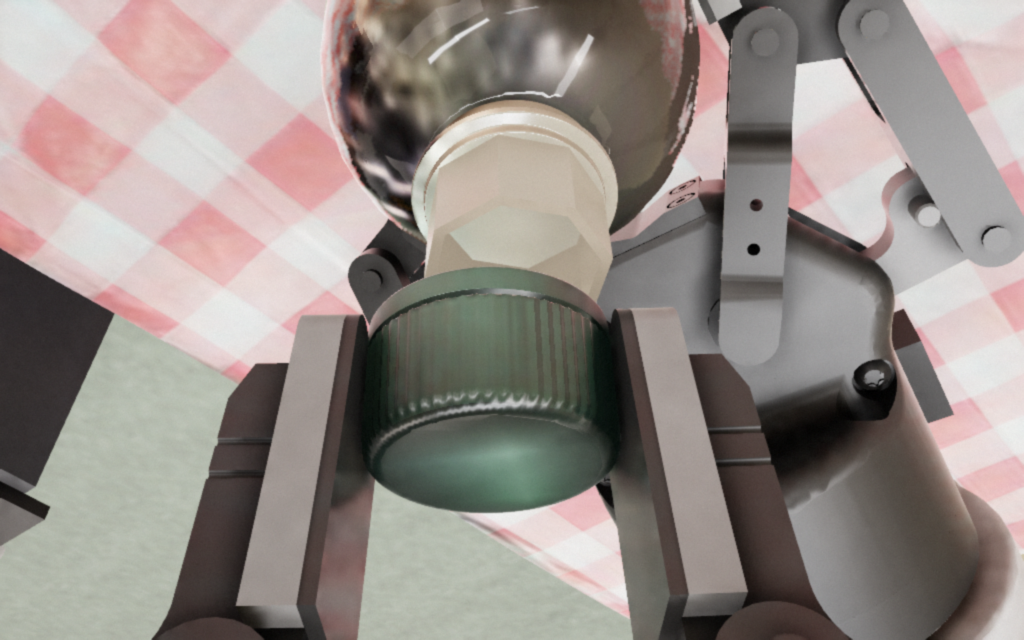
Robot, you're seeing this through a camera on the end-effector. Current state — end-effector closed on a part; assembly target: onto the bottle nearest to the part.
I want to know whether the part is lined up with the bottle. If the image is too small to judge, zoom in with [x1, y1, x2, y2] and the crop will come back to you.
[190, 50, 690, 550]
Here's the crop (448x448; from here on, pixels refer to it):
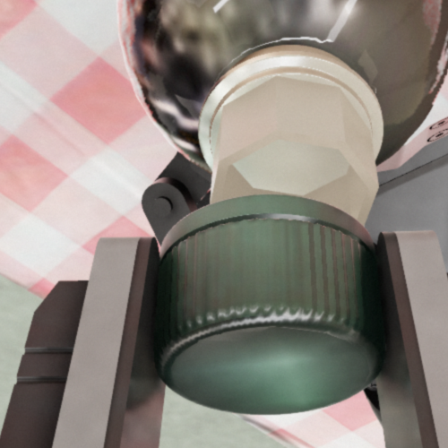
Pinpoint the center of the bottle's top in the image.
(292, 199)
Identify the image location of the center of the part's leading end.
(267, 259)
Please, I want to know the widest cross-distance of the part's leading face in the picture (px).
215 px
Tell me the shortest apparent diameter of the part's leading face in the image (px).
119 px
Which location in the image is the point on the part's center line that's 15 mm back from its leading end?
(269, 356)
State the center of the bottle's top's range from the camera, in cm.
11.2 cm
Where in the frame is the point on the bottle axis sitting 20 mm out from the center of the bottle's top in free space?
(295, 304)
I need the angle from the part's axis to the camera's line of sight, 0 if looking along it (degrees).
56°
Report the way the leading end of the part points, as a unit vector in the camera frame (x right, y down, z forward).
[-0.03, -0.82, 0.57]
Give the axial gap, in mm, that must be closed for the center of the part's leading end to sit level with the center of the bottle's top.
8 mm
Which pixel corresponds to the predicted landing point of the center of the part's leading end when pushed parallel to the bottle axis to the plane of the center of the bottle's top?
(268, 220)
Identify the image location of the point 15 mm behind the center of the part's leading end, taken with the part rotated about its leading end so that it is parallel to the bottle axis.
(267, 344)
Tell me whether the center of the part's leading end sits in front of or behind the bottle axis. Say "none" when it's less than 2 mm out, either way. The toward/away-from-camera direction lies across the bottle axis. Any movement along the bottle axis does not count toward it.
behind
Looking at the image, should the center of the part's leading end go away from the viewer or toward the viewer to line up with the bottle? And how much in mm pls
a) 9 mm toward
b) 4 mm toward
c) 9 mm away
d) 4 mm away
b
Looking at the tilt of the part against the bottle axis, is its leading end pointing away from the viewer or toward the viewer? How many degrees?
toward, 11°
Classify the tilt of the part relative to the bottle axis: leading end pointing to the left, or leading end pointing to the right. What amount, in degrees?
left, 1°
